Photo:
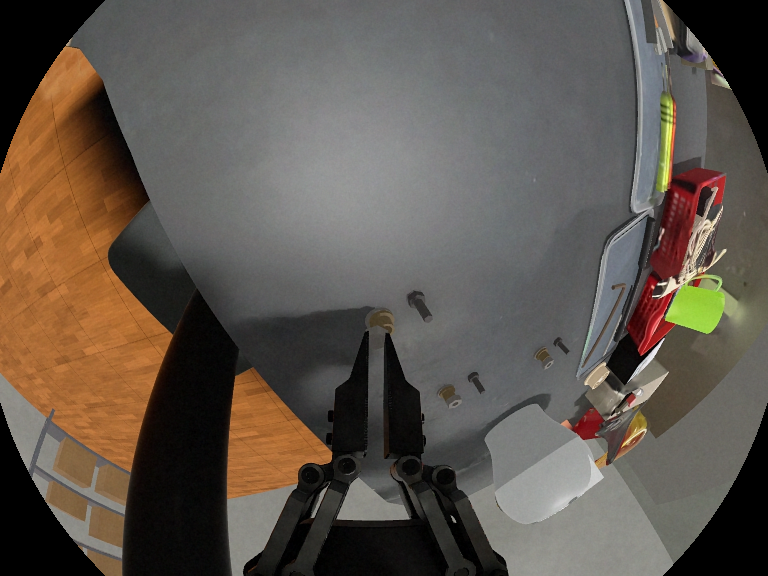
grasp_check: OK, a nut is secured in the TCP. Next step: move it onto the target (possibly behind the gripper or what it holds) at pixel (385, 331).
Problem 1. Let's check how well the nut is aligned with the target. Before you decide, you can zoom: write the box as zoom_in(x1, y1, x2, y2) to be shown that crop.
zoom_in(320, 280, 420, 380)
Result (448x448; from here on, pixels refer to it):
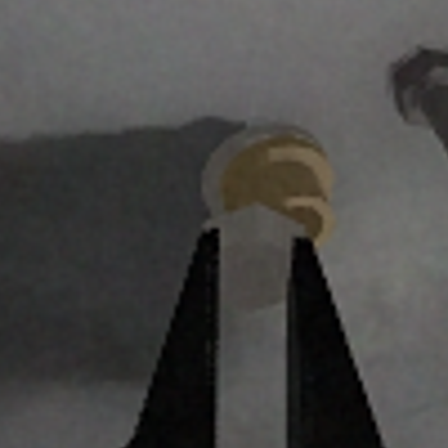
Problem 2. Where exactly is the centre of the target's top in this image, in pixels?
(294, 229)
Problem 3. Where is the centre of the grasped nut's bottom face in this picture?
(252, 242)
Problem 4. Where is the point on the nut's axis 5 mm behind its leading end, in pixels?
(253, 276)
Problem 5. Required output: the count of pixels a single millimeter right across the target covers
8.6
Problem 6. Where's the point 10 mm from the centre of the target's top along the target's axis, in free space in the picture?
(319, 287)
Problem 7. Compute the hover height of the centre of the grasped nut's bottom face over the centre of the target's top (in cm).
0.29
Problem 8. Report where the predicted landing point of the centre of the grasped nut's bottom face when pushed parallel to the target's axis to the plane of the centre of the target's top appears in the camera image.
(246, 226)
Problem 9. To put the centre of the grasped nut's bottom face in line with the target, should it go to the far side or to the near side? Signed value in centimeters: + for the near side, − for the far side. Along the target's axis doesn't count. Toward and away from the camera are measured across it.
-0.33
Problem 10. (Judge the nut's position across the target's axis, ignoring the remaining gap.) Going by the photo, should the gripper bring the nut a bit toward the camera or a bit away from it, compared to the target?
A bit away from the camera, 3.3 mm.
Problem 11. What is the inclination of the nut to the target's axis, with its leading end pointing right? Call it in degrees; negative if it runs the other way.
15
